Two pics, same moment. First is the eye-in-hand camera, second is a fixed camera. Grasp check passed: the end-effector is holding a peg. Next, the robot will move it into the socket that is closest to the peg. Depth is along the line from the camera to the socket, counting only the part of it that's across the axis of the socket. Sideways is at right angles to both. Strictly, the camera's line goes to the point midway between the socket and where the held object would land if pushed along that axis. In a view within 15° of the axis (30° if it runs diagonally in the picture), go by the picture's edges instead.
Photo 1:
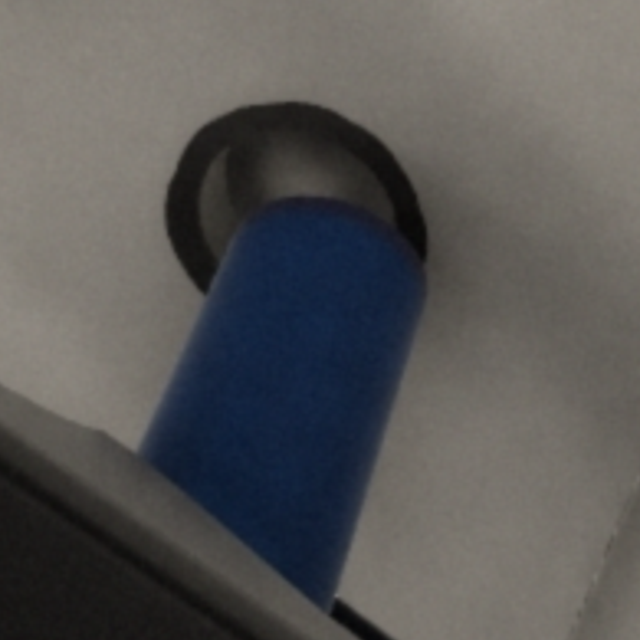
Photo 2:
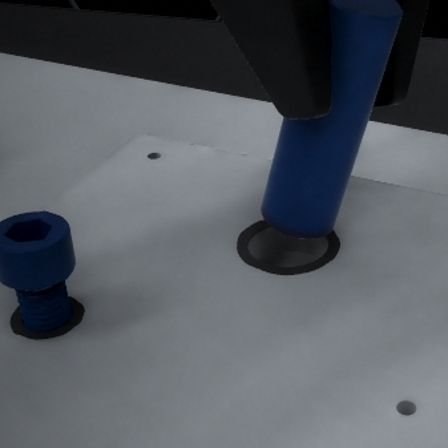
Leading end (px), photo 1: (329, 270)
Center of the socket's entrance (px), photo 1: (294, 226)
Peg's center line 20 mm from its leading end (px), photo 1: (257, 458)
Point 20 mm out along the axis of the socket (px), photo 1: (218, 350)
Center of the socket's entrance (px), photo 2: (288, 243)
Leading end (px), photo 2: (297, 216)
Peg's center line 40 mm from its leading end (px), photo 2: (347, 47)
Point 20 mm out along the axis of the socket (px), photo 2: (286, 160)
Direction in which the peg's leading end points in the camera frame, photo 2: [-0.30, 0.77, 0.56]
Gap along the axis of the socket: 4.2 mm
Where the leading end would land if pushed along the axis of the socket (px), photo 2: (297, 233)
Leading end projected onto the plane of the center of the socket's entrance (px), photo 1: (342, 246)

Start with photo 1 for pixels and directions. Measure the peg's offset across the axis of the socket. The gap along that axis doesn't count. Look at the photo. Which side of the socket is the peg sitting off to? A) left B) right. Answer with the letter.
B

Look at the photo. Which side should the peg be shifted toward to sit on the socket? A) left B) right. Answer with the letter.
A

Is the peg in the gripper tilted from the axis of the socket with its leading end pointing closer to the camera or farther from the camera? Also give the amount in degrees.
Closer, 13 deg

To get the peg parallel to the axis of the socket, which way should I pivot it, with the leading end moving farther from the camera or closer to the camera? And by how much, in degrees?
Farther, 13 deg

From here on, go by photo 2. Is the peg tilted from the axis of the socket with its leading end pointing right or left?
Left

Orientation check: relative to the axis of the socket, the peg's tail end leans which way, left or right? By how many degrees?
Right, 14 deg
